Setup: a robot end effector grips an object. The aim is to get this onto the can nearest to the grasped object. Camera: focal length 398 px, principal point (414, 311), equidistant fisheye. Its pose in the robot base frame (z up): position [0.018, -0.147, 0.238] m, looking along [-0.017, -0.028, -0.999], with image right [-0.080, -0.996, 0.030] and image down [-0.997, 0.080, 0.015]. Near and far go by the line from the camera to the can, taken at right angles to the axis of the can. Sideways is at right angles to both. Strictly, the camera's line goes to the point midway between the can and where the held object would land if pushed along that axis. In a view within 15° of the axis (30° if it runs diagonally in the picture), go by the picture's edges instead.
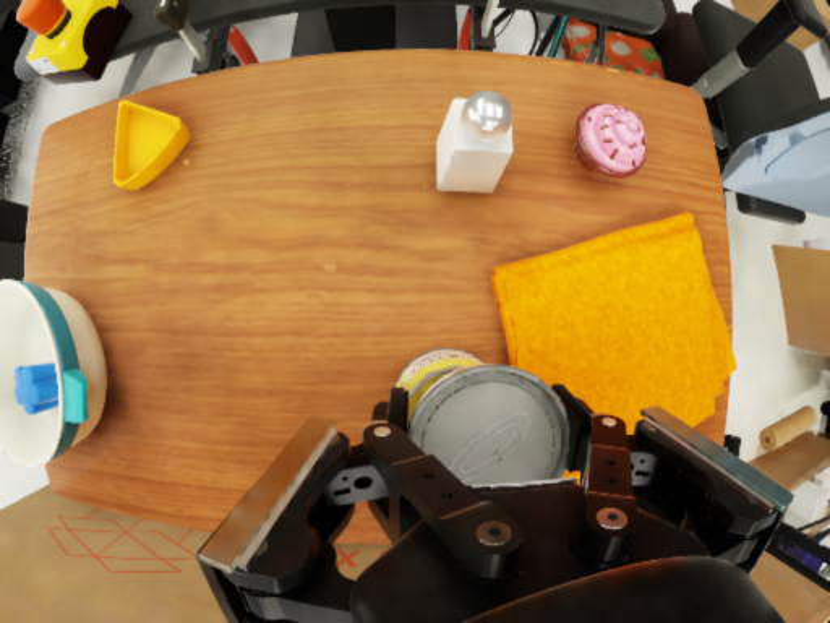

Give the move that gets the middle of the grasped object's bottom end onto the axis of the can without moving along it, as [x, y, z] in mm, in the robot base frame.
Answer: [-2.7, 6.8, 0.0]
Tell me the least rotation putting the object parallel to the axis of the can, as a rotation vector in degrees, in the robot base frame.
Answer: [1, -4, 0]
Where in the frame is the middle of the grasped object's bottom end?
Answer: (484, 441)
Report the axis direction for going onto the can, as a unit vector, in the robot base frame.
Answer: [0.00, 0.00, -1.00]
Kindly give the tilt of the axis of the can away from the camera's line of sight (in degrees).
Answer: 18.7
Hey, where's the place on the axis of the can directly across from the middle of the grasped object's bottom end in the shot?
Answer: (468, 449)
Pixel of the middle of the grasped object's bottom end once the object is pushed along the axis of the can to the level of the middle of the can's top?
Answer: (470, 417)
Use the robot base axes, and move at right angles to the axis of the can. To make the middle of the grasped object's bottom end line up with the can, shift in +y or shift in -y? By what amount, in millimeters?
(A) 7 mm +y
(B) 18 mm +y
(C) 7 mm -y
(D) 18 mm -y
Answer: A
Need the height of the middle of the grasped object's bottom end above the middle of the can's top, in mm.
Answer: 35
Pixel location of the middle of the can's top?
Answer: (457, 424)
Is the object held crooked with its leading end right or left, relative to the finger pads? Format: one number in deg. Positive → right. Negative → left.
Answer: 0.2
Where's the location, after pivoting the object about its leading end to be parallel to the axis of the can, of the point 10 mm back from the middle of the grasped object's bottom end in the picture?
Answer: (490, 449)
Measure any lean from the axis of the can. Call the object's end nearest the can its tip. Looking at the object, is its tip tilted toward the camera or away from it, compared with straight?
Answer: away
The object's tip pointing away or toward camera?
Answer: away
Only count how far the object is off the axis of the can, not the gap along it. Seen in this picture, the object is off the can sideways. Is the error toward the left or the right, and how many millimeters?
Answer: Toward the right, 7 mm
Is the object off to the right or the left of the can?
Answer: It's off to the right.
